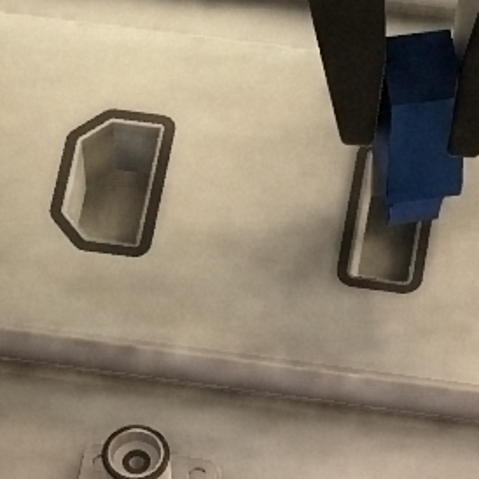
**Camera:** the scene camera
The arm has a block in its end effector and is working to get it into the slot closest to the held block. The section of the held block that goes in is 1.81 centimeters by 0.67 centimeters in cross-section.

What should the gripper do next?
Tilt the block's tail end 5.0° to the left and 7.3° away from the viewer, pivoting on its leading end. Turn it 19.1° clockwise, as seen from its tail end. Shift the block 1 mm to the left and 2 mm toward the viewer. Then slide it straight in.
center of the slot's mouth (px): (389, 215)
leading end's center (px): (399, 159)
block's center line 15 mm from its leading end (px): (411, 106)
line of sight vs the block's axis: 26.9°
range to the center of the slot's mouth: 46.1 cm
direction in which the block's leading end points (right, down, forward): [-0.04, 0.43, 0.90]
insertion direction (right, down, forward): [0.04, 0.55, 0.84]
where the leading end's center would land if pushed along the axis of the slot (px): (398, 201)
